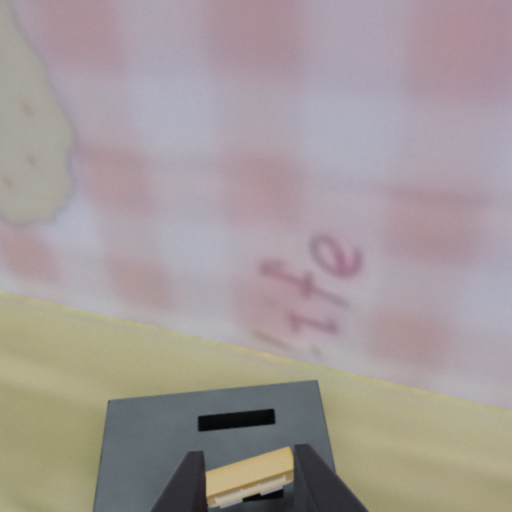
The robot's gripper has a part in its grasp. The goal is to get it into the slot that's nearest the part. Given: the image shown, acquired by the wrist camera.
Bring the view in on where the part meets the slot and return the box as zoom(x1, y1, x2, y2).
zoom(140, 302, 350, 512)
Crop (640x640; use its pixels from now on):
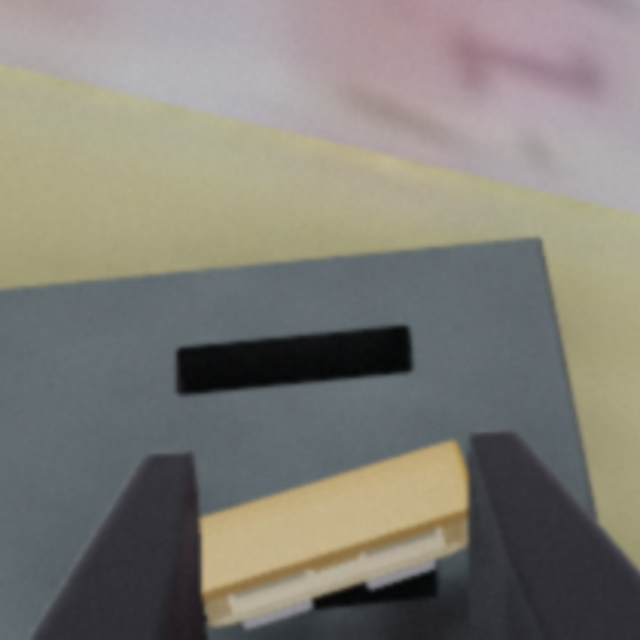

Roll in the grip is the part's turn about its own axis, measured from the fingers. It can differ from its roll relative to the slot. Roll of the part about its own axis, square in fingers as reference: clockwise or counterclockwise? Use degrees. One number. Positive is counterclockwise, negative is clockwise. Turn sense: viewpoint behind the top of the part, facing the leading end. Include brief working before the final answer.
Across its leading end, its midline runs from [245, 625] to [433, 565]
Square in the fingers, that would run from [242, 603] to [438, 587]
So it's rolled about 13° counterclockwise
=> 13

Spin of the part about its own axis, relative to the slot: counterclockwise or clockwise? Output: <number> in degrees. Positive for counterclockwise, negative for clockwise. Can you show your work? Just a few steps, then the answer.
Across its leading end, its midline runs from [245, 625] to [433, 565]
Matched to the slot, that would run from [242, 605] to [437, 585]
So it's rolled about 11° counterclockwise
=> 11

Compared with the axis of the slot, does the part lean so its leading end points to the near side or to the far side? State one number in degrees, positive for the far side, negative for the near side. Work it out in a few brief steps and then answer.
Leading end at [340, 595]
10 mm back along its center line: [333, 553]
If it were straight, that would be at [332, 525]
The difference has a component of 26.6 px to the near side
At about 14.43 px/mm, that's 26.6 / 14.43 = 1.8 mm
Its top leans asin(1.8 / 10) = 10° that way, so its leading end points to the far side
=> 10

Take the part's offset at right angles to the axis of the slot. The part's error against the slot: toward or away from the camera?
Toward

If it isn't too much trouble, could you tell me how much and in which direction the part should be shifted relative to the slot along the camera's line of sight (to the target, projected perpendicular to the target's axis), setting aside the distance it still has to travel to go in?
2.3 mm away from the camera

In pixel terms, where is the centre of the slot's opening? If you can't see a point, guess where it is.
[308, 580]

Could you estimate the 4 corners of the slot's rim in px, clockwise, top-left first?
[176, 564], [435, 537], [442, 596], [177, 624]

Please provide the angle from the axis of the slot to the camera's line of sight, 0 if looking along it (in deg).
26

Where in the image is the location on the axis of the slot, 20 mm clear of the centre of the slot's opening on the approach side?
[287, 433]

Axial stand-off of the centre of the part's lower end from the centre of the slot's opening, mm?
1.7 mm

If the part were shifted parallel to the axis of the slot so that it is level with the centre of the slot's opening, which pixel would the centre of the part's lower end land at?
[341, 606]

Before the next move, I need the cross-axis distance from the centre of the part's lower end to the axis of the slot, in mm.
3.1
